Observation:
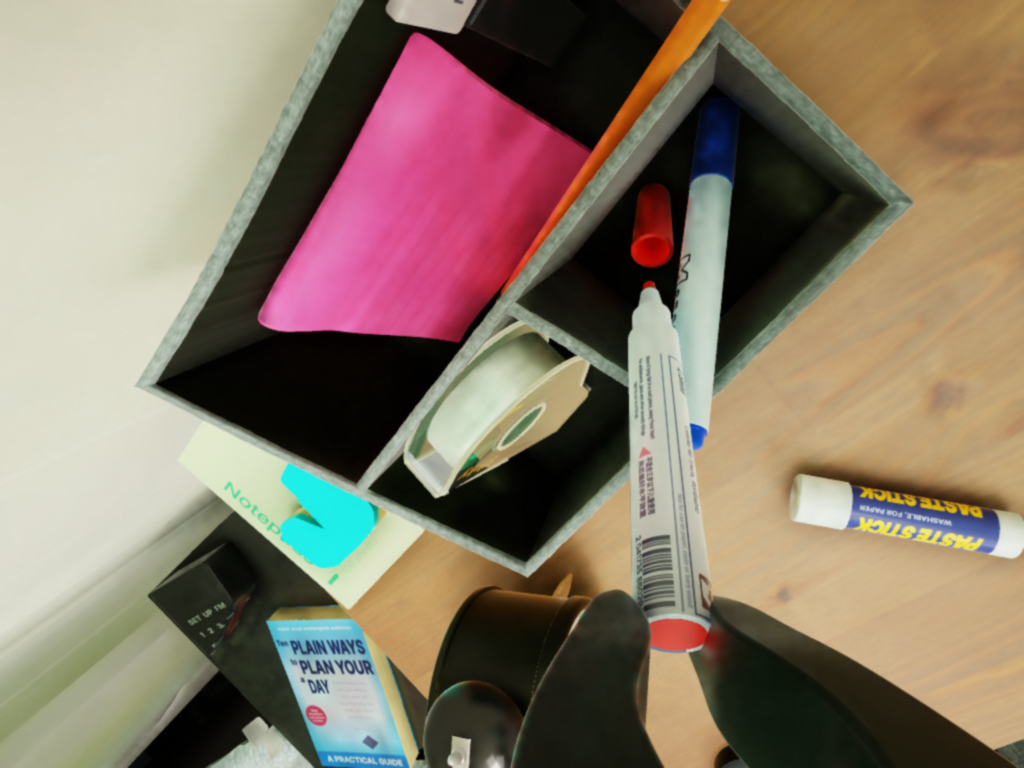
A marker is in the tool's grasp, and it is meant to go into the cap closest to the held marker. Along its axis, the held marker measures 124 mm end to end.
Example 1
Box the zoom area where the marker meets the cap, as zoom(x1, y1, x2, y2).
zoom(600, 200, 790, 390)
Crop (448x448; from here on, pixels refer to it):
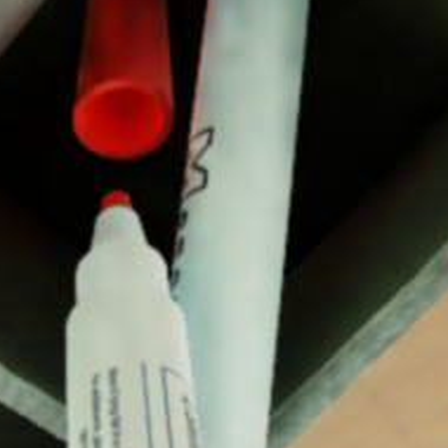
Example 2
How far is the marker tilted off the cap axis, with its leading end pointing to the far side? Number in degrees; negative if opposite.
5
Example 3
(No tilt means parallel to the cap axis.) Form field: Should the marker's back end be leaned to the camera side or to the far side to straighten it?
The back end should be leaned 5° to the far side.
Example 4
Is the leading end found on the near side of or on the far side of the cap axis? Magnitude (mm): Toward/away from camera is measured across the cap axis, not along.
3 mm to the near side
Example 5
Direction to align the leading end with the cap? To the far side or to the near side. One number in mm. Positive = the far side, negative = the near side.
3
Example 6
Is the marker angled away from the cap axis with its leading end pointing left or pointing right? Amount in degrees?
4° left
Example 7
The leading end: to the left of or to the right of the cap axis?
Left
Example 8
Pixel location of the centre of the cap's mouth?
(122, 120)
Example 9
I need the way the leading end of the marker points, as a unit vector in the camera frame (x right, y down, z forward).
[0.11, -0.68, 0.72]
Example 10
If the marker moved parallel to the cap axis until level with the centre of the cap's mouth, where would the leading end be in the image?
(119, 101)
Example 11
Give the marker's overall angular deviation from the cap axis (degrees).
6
